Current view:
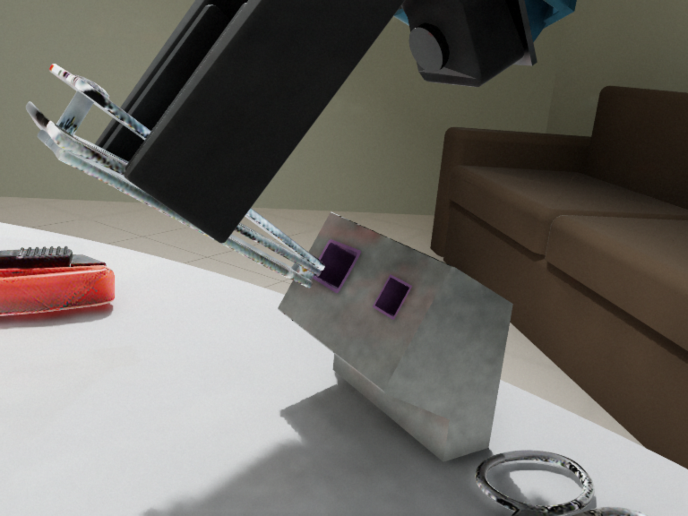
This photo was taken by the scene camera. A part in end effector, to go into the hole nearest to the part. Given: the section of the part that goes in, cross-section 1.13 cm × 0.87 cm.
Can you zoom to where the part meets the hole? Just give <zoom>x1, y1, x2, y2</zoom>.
<zoom>180, 160, 400, 380</zoom>
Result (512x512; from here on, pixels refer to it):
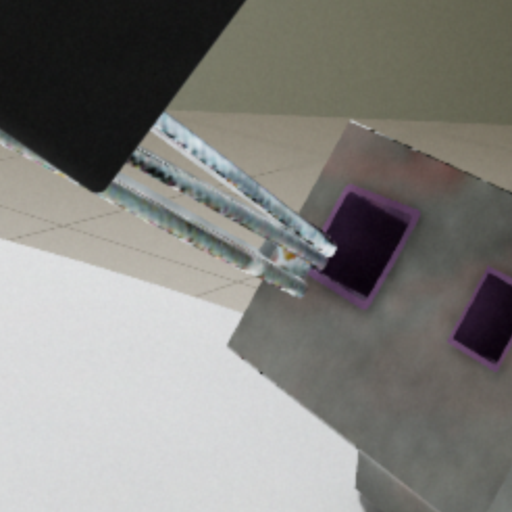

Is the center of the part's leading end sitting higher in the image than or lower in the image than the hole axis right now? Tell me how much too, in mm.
5 mm lower

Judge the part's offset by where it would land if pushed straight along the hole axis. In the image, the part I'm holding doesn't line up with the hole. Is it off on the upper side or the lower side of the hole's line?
lower

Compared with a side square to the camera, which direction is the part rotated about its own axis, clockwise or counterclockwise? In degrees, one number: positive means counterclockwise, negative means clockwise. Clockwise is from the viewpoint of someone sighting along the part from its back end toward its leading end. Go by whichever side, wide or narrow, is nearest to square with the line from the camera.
-4.0

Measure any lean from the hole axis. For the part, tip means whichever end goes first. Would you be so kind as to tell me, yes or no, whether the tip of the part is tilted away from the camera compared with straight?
Yes

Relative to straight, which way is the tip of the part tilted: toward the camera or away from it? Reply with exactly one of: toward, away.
away

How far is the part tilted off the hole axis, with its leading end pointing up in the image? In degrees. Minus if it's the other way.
-3.8

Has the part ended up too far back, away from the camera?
Yes
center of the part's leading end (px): (315, 266)
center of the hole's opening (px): (358, 241)
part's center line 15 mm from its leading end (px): (220, 206)
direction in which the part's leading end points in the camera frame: [0.63, 0.43, 0.65]
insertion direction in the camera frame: [0.71, 0.39, 0.59]
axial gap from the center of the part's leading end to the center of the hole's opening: 2 mm
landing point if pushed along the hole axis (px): (331, 274)
